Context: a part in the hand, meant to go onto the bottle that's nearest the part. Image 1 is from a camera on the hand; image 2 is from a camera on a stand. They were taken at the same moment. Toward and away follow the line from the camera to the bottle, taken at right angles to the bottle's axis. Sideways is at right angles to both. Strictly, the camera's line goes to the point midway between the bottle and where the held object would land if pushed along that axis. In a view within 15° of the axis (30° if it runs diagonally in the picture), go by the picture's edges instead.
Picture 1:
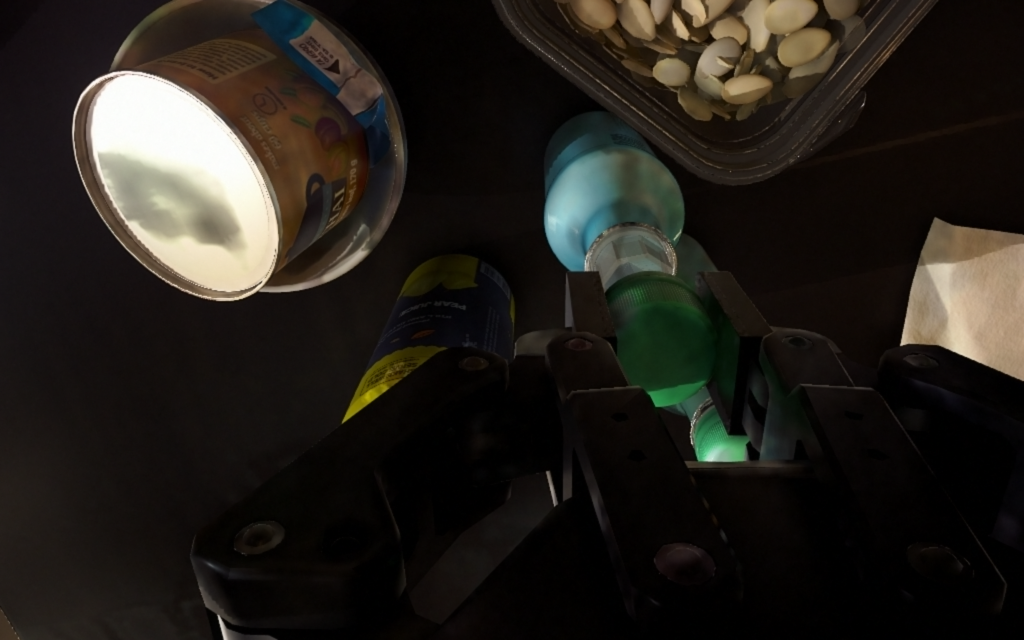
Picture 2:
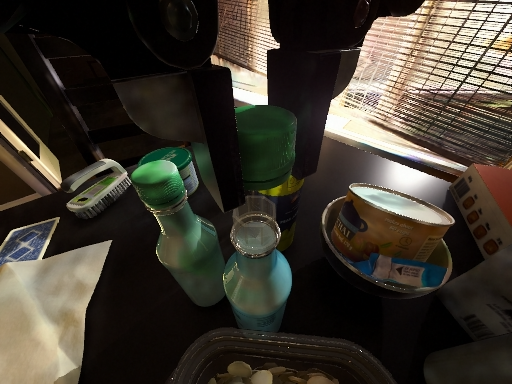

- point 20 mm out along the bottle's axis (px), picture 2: [252, 174]
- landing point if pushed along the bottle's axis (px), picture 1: [634, 283]
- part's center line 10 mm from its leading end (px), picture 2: [256, 144]
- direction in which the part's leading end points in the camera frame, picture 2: [0.04, 0.74, 0.67]
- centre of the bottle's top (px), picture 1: [638, 290]

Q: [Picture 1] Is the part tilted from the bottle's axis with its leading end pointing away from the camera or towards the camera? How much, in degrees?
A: 1 degree towards
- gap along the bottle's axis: 23.3 mm

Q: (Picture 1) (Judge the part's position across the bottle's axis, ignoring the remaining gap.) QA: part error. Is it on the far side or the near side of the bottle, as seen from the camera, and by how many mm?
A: Near side, 2.2 mm

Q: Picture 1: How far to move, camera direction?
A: 2.2 mm away from the camera.
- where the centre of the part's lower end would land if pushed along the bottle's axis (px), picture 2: [258, 211]
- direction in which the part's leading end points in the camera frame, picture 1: [0.01, -0.41, 0.91]
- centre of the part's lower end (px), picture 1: [646, 320]
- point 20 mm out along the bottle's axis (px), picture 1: [649, 321]
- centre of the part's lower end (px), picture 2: [257, 169]

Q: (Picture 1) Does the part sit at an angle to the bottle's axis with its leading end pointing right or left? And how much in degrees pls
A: 1 degree left
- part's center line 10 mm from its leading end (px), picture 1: [653, 339]
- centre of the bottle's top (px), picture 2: [254, 209]
